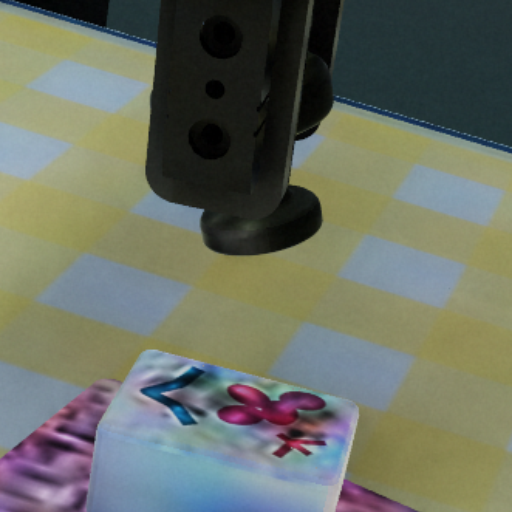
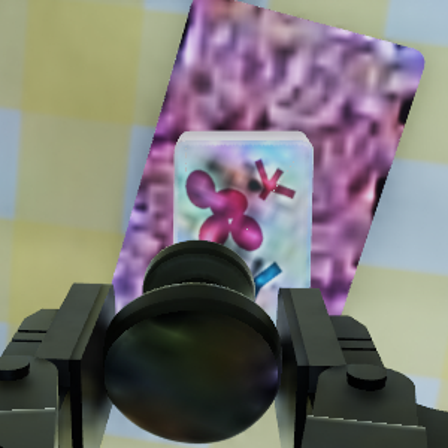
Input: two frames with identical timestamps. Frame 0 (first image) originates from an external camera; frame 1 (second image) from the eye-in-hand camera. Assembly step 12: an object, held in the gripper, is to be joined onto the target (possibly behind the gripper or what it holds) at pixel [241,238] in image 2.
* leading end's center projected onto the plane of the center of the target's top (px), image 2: (204, 247)
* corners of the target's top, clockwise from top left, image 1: (141, 343), (362, 398), (337, 484), (96, 423)
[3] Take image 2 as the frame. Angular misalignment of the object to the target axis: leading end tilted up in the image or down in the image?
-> up
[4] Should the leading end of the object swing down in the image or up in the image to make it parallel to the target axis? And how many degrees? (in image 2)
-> down, 19.2 degrees
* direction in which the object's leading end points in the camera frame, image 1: [0.13, 0.87, 0.48]
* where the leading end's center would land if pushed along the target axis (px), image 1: (233, 385)
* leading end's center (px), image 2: (199, 285)
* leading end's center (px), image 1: (262, 232)
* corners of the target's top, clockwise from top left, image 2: (172, 141), (314, 141), (308, 331), (173, 329)
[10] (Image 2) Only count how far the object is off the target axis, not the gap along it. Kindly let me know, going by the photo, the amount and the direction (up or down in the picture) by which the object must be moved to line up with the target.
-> Up, 2.1 mm
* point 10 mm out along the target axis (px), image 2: (242, 249)
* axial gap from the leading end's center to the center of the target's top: 31.2 mm
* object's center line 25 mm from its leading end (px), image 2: (194, 371)
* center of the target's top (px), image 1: (234, 410)
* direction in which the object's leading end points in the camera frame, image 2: [0.05, -0.57, 0.82]
